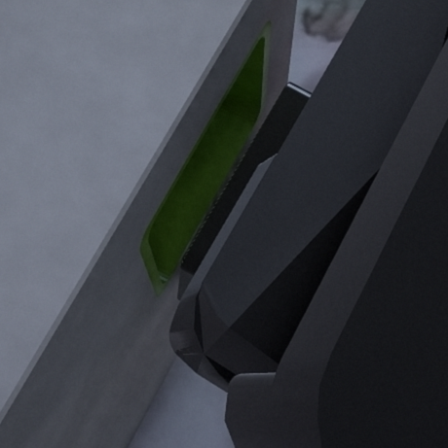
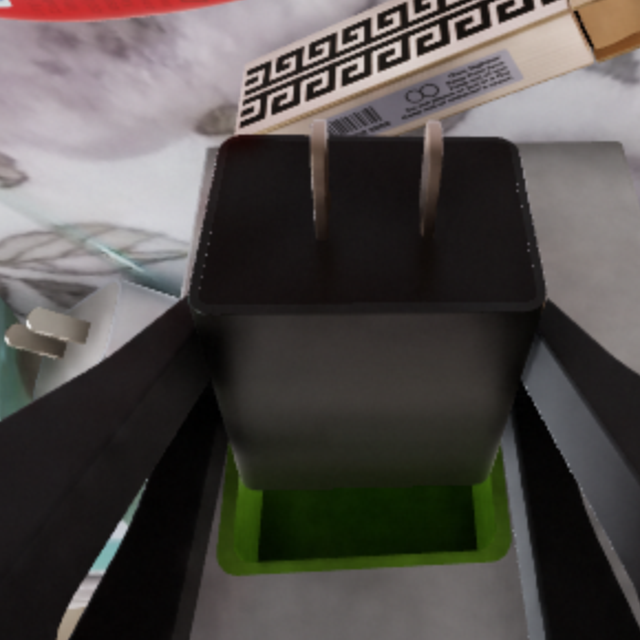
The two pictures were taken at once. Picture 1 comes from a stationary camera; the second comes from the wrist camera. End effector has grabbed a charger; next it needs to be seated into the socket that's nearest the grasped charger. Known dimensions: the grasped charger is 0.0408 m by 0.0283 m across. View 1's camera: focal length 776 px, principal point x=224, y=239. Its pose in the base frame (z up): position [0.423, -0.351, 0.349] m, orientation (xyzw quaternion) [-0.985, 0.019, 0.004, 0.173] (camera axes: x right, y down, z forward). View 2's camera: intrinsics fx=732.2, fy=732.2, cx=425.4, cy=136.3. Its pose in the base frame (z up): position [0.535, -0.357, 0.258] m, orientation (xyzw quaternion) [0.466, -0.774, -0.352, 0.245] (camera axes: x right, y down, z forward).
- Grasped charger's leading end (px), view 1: x=229, y=193
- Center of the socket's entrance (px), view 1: x=211, y=165
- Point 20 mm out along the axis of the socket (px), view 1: x=312, y=211
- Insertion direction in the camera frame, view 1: [-0.89, -0.42, 0.17]
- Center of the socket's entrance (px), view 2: x=365, y=458
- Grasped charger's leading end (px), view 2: x=368, y=404
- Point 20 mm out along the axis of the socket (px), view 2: x=363, y=418
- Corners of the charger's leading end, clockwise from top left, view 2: x=258, y=332, x=476, y=330, x=493, y=485, x=237, y=493
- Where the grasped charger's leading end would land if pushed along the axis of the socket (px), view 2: x=368, y=411
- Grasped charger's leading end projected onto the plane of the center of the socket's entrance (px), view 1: x=211, y=185
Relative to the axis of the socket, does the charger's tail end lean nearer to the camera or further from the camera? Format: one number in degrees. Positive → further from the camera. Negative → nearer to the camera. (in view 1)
+5
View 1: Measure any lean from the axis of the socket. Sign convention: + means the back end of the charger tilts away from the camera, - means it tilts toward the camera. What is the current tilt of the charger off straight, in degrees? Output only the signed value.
+5
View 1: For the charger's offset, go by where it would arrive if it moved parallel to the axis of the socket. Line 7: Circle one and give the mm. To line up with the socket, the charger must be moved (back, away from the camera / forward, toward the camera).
Forward, toward the camera, 7 mm
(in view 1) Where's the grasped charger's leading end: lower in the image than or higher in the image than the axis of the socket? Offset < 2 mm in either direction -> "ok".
Lower
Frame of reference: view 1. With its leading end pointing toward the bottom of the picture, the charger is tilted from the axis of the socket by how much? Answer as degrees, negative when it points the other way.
-3
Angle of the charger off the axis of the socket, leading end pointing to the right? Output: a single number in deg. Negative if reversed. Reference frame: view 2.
-2
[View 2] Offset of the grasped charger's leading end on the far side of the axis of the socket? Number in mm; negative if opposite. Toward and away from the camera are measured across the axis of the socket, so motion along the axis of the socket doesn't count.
+8
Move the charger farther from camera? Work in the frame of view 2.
No
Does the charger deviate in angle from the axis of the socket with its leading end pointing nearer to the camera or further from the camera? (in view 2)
Nearer
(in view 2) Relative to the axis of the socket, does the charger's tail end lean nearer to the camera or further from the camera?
Further
